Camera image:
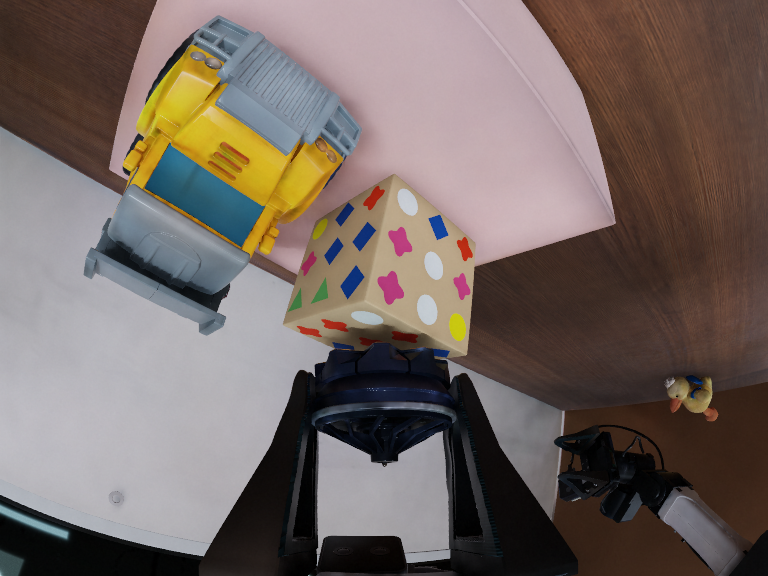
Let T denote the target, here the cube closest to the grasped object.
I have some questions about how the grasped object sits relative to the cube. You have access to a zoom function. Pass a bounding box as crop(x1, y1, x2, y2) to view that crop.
crop(240, 220, 590, 570)
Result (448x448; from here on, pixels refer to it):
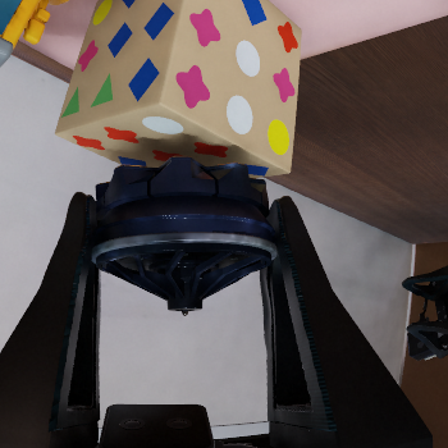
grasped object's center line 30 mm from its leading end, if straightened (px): (161, 285)
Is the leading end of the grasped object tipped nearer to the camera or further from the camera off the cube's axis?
further
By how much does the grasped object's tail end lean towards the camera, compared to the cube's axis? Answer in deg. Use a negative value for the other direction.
6
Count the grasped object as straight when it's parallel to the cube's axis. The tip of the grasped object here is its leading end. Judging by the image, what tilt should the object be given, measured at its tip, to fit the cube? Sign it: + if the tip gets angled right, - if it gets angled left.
11°
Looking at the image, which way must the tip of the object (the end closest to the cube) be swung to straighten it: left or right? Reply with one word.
right
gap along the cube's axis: 10.0 mm
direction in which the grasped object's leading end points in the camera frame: [-0.02, -0.85, 0.52]
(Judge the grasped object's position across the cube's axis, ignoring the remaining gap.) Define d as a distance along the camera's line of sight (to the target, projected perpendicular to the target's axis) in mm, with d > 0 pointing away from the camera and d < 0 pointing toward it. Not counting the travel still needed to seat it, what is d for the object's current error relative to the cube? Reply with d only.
-7.9
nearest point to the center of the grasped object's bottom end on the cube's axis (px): (162, 187)
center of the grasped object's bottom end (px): (180, 185)
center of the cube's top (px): (168, 157)
